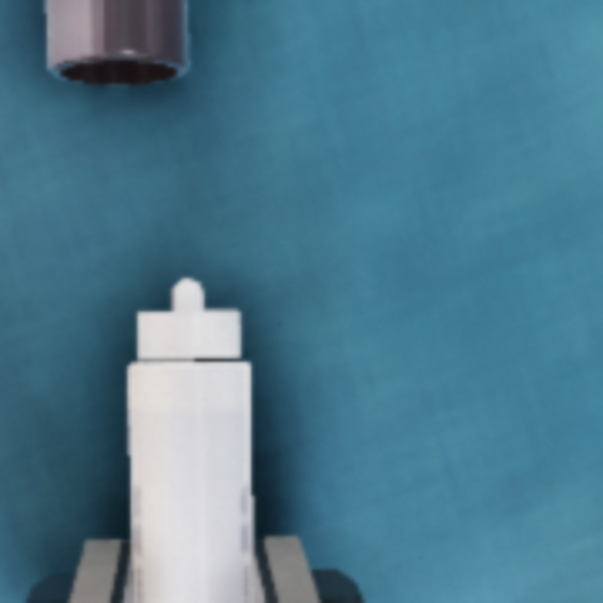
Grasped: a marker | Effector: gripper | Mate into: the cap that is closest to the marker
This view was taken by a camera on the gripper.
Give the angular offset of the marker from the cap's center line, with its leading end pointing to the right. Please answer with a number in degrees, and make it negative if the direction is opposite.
+0.1
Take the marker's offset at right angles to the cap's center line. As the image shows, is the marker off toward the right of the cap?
Yes
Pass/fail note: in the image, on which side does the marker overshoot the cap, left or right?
Right
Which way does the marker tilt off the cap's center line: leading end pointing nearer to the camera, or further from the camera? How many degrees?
further, 2.3°
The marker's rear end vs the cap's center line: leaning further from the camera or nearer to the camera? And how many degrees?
nearer, 2.3°
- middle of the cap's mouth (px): (119, 72)
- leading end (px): (187, 279)
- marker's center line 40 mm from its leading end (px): (193, 569)
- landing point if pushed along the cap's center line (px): (183, 74)
